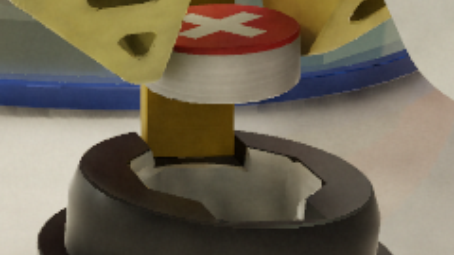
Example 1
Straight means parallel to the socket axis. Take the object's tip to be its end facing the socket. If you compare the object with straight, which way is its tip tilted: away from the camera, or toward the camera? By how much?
Away from the camera, 3 degrees
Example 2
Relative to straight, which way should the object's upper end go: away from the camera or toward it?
Its upper end should go away from the camera.
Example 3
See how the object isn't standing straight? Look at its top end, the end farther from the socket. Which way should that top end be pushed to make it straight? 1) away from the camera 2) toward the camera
1
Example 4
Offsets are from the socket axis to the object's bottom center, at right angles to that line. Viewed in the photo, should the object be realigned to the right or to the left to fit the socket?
Right
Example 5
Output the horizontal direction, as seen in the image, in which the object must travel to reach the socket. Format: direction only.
right
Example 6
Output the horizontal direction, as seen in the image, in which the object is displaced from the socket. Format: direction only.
left
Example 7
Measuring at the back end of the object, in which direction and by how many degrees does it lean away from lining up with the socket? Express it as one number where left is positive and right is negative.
+5°
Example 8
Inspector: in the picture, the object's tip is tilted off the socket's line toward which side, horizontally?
Right
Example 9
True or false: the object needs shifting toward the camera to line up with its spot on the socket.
True
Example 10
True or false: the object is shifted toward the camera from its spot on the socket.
False
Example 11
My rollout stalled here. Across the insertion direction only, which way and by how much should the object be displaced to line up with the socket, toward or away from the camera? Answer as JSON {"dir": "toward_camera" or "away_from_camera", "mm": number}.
{"dir": "toward_camera", "mm": 4.2}
